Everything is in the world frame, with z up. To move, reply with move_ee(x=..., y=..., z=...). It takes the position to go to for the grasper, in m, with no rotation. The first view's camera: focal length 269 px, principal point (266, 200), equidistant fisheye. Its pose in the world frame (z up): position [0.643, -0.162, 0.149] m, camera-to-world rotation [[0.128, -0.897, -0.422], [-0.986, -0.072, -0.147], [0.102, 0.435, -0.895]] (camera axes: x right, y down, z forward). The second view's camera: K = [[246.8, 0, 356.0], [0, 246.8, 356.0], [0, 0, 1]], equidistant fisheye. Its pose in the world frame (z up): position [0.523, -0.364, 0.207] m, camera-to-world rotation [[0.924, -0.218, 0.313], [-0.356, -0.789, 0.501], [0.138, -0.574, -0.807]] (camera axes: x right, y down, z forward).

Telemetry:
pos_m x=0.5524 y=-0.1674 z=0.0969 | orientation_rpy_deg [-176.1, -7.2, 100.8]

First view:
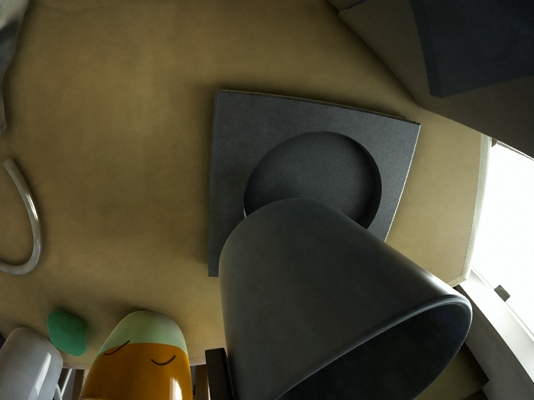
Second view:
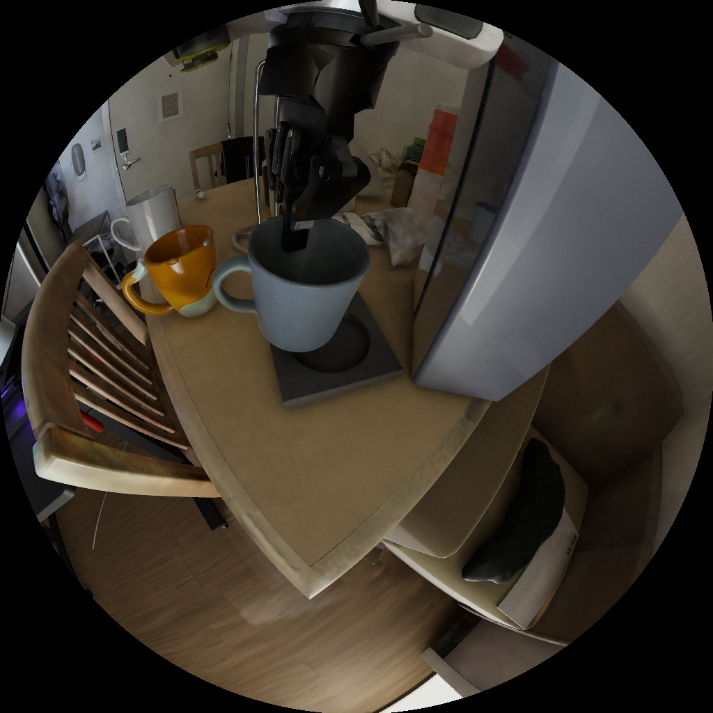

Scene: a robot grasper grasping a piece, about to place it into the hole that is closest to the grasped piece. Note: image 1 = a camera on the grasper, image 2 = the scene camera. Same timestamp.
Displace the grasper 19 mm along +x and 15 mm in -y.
move_ee(x=0.5714, y=-0.1824, z=0.0969)
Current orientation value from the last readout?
[-176.1, -7.2, 100.8]
